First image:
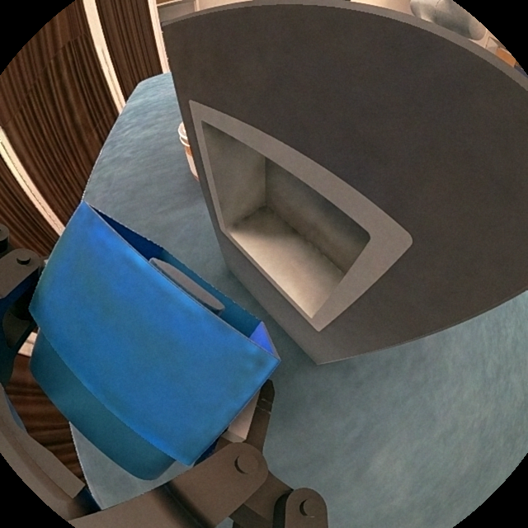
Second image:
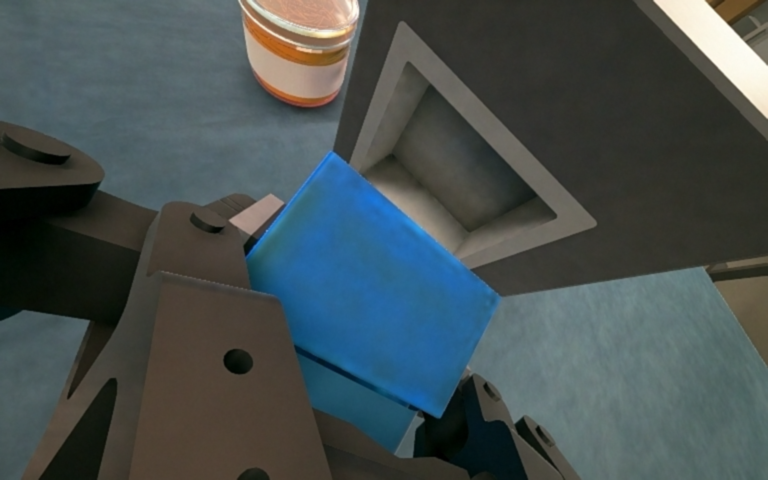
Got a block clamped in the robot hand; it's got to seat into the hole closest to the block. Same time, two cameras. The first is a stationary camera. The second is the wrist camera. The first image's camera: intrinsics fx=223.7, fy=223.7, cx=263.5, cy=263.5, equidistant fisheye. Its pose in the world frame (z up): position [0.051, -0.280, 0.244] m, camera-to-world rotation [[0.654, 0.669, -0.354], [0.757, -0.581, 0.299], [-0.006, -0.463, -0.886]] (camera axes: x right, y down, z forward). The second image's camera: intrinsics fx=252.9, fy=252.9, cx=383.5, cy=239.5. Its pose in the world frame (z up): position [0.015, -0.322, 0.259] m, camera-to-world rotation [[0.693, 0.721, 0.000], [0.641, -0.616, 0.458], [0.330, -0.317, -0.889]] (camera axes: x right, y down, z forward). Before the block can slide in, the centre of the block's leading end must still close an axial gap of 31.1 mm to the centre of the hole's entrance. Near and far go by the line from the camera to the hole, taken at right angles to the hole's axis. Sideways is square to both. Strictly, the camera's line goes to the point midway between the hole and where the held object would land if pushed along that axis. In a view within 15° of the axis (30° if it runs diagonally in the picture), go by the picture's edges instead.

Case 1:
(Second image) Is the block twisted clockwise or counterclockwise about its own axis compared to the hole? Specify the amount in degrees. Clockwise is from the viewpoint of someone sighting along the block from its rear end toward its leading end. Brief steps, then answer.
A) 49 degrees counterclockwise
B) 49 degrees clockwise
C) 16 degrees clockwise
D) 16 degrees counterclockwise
Across its leading end, its midline runs from (310, 178) to (439, 280)
Matched to the hole, that would run from (310, 185) to (451, 283)
So it's rolled about 16° clockwise
=> C
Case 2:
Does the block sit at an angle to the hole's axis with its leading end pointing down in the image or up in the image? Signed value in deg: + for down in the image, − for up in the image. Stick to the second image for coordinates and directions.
-13
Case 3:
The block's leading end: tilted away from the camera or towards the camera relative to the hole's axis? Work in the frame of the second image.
towards
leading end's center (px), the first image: (193, 279)
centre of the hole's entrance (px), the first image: (263, 230)
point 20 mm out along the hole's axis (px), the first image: (220, 261)
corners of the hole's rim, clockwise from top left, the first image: (200, 119), (372, 236), (311, 318), (225, 229)
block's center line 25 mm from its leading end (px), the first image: (155, 336)
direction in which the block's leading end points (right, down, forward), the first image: [0.58, -0.80, 0.14]
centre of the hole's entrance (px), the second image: (429, 191)
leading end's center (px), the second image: (382, 235)
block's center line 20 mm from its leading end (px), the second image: (351, 282)
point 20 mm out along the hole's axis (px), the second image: (400, 218)
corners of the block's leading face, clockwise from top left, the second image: (331, 149), (503, 298), (403, 270), (300, 193)
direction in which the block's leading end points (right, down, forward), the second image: [0.54, -0.81, 0.22]
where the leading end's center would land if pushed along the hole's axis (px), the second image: (430, 190)
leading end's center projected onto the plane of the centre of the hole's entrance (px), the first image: (263, 229)
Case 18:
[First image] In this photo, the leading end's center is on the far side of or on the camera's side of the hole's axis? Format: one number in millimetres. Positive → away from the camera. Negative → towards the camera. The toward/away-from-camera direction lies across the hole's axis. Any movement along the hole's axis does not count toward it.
-0.5
